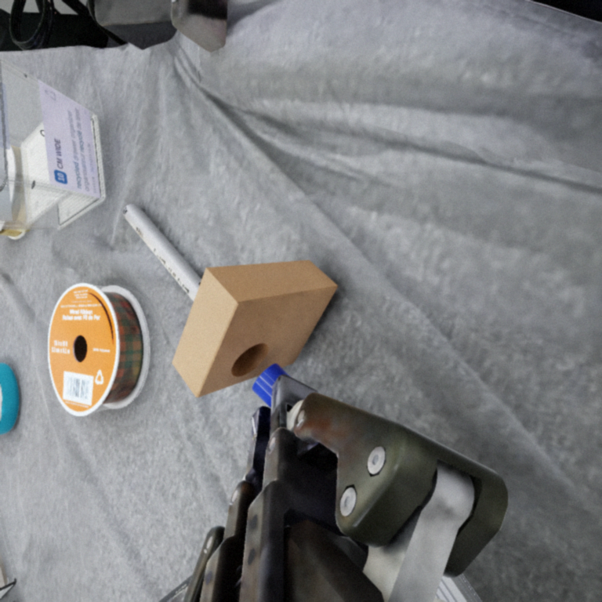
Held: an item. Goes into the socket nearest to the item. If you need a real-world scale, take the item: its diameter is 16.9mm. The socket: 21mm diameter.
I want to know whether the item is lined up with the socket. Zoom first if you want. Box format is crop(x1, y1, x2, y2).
crop(210, 300, 310, 400)
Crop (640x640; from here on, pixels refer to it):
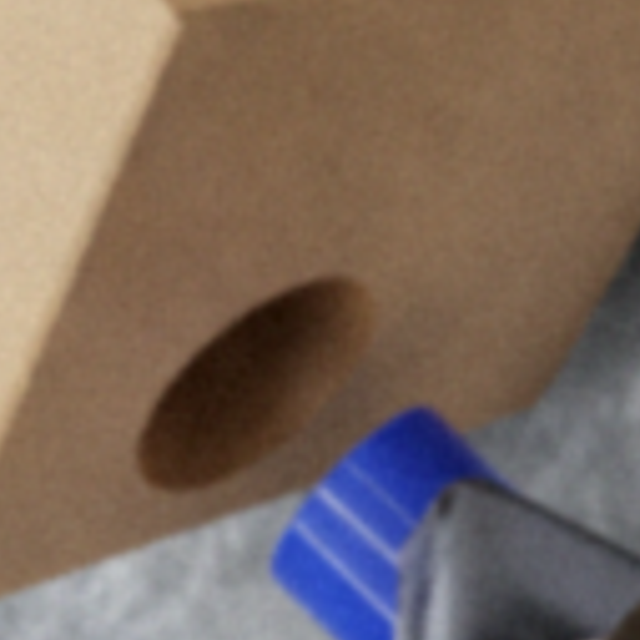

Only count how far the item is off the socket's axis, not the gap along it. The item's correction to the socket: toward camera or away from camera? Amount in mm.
Toward camera, 7.4 mm.

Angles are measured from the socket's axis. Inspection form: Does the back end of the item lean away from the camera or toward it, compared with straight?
The back end leans 8° away from the camera.

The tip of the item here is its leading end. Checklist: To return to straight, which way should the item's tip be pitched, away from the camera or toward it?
The tip should be pitched 8° away from the camera.

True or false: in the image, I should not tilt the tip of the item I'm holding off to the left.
True

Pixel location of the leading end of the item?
[351, 491]

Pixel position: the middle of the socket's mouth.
[259, 385]

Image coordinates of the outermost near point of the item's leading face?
[333, 466]

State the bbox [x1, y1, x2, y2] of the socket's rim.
[137, 277, 376, 491]

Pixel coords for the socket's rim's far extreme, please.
[298, 431]

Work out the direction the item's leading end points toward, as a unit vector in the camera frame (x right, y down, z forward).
[-0.73, -0.61, 0.30]

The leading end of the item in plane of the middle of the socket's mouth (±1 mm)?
no
